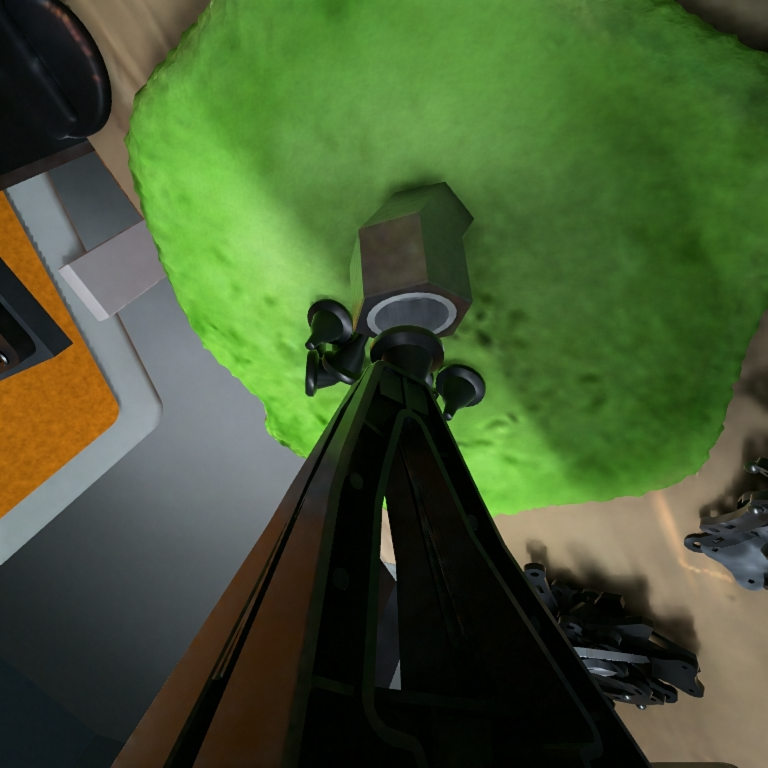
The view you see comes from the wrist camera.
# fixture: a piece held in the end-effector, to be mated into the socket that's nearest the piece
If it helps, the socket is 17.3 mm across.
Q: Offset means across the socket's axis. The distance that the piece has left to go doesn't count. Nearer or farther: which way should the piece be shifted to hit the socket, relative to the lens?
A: Farther

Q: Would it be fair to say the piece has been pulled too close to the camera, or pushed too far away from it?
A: pulled

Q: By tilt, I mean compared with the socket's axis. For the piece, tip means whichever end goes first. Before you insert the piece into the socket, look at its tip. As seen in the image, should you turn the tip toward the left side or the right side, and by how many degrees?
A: The left side, 5 degrees

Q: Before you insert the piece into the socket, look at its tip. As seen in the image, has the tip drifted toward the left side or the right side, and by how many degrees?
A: The right side, 5 degrees

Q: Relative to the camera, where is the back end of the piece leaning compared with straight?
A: Toward the camera

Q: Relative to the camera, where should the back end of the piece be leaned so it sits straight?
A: Away from the camera

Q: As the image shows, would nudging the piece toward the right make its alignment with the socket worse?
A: No

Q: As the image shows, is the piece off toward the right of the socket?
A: No
